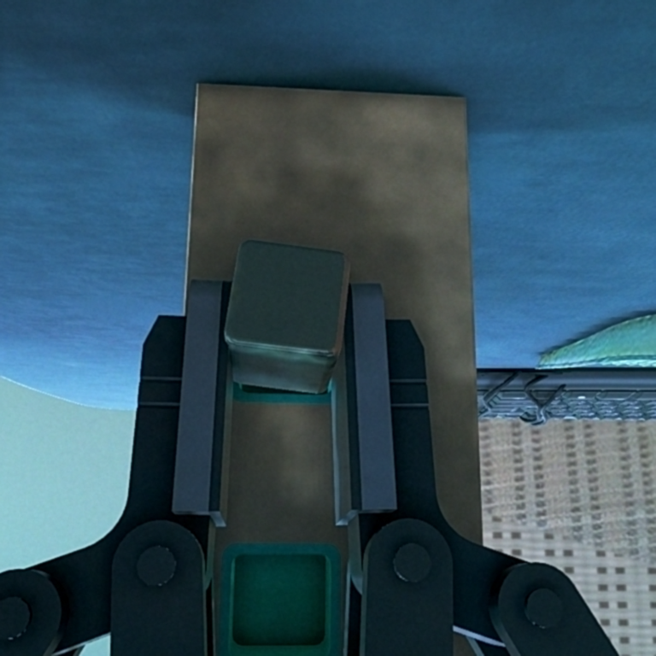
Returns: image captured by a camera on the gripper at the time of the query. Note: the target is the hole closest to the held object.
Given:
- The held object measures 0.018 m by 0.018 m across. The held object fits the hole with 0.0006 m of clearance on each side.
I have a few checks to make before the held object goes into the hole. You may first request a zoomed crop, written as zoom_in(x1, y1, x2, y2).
zoom_in(170, 240, 390, 460)
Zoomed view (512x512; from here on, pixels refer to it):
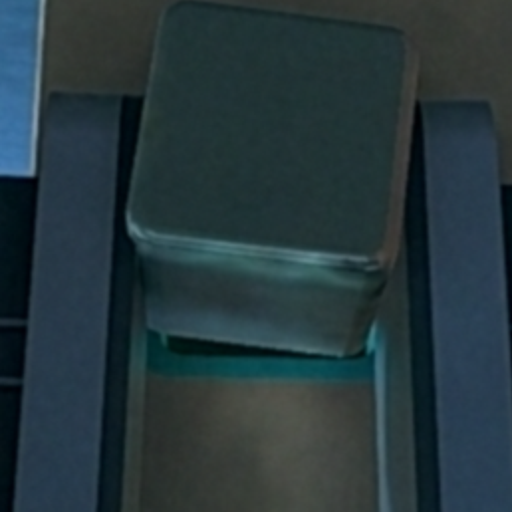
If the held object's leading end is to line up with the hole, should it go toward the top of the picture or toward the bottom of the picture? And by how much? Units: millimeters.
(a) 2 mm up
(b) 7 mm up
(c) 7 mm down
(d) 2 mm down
a
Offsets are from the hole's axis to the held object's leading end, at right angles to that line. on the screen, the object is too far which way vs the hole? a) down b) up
a
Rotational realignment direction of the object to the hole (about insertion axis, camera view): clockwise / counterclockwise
counterclockwise
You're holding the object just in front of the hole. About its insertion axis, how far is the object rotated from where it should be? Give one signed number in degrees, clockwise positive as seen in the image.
+6°
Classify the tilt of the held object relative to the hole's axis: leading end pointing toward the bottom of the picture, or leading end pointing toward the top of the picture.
down
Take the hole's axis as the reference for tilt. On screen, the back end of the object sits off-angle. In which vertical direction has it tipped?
Up
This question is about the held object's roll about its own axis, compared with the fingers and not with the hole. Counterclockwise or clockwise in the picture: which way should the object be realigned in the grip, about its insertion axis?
counterclockwise
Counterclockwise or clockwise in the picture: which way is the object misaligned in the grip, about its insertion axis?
clockwise
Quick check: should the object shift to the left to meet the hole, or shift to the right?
It should shift to the right.
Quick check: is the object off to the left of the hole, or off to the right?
It's off to the left.
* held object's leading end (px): (265, 239)
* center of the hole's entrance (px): (271, 250)
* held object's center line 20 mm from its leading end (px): (275, 144)
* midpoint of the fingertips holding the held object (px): (267, 232)
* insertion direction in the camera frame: [-0.08, 0.23, 0.97]
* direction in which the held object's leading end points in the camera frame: [-0.09, 0.35, 0.93]
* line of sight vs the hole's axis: 12 degrees
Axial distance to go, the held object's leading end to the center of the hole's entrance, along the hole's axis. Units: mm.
Can't tell exactly from nearly end-on: roughly 6 to 21 mm. A look from the side would settle it.
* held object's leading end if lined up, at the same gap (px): (275, 213)
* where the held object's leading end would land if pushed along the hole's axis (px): (263, 274)
